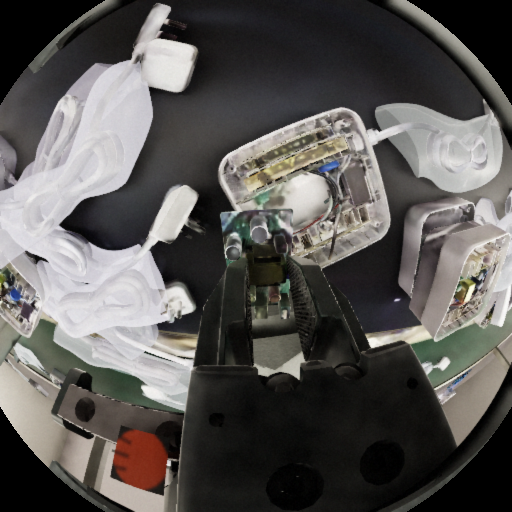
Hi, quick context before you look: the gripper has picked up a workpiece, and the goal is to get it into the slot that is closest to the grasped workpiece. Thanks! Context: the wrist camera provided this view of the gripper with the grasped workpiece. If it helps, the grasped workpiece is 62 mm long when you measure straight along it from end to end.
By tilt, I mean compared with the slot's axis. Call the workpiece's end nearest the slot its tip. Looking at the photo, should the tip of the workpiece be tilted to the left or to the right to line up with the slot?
To the right.
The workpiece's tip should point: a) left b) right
b
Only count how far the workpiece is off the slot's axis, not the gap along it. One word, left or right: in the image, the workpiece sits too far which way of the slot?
left
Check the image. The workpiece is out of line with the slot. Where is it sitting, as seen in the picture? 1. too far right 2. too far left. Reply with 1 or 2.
2
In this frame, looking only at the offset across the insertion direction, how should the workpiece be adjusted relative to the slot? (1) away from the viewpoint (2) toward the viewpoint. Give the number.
2
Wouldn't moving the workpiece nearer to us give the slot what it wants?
Yes
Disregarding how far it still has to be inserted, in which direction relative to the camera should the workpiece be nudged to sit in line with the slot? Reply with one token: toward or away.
toward
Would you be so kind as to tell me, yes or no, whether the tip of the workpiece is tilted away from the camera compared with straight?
Yes
